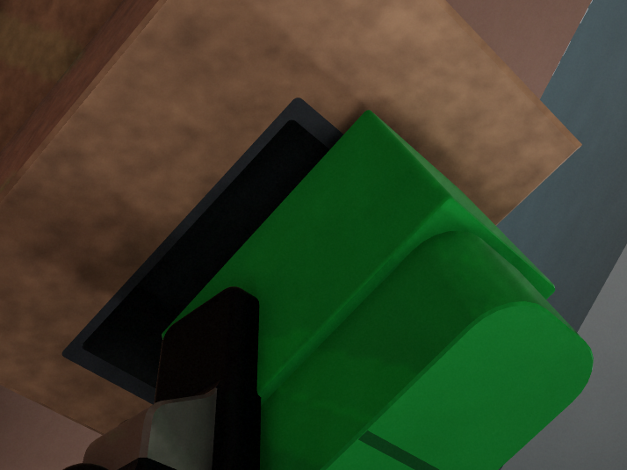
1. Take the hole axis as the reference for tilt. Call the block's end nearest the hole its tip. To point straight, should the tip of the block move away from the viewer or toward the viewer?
away
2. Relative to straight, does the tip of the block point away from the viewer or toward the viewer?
toward
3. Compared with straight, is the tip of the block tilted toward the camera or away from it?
The tip is tilted 2.3° toward the camera.
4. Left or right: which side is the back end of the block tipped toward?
Right
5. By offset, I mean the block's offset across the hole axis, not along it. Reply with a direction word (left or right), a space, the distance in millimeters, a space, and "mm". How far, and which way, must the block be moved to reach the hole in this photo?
left 14.8 mm
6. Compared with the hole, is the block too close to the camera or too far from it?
Too close
